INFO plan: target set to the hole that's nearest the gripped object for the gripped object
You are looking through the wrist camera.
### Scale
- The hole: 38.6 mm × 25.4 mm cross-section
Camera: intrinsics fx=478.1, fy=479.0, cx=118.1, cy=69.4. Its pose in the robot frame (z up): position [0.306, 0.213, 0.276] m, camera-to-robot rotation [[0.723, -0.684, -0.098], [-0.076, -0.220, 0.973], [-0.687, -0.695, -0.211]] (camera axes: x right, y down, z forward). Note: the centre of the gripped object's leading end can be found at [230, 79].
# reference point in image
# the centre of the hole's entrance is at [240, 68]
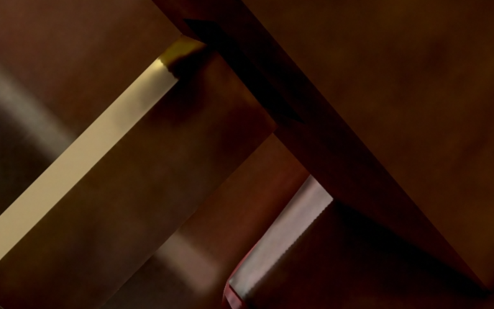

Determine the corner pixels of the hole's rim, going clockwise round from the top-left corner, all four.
[181, 18], [215, 21], [307, 125], [260, 105]

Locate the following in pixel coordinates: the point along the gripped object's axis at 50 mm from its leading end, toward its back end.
[107, 201]

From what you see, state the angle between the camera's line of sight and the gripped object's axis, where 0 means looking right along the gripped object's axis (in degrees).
79 deg

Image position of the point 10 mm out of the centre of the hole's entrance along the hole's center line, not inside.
[216, 93]

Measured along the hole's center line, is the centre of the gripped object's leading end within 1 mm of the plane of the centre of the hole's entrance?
No

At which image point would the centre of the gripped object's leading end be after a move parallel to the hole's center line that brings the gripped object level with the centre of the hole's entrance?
[238, 70]

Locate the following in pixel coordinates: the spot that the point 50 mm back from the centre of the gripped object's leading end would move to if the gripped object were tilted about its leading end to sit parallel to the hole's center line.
[108, 203]

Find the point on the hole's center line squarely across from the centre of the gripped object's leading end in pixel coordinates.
[232, 77]

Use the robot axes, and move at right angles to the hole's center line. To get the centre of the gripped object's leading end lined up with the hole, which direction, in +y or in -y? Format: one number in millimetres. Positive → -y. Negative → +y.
4

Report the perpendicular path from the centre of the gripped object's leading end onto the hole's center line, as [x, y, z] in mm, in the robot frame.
[0.6, -4.1, 1.6]

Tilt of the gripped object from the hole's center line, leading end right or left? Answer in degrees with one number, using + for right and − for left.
1

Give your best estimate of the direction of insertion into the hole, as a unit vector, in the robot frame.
[0.99, 0.15, 0.00]

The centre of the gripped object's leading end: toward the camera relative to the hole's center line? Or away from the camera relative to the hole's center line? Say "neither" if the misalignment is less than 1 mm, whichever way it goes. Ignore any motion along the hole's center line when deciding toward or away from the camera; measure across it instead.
Away

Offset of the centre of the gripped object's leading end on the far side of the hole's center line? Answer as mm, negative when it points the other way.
4

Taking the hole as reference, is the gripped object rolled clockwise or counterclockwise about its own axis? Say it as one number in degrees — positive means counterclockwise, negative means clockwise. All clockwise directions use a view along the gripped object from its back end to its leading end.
-7

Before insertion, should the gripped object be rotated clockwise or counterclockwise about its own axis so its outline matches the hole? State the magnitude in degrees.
Counterclockwise, 7 deg
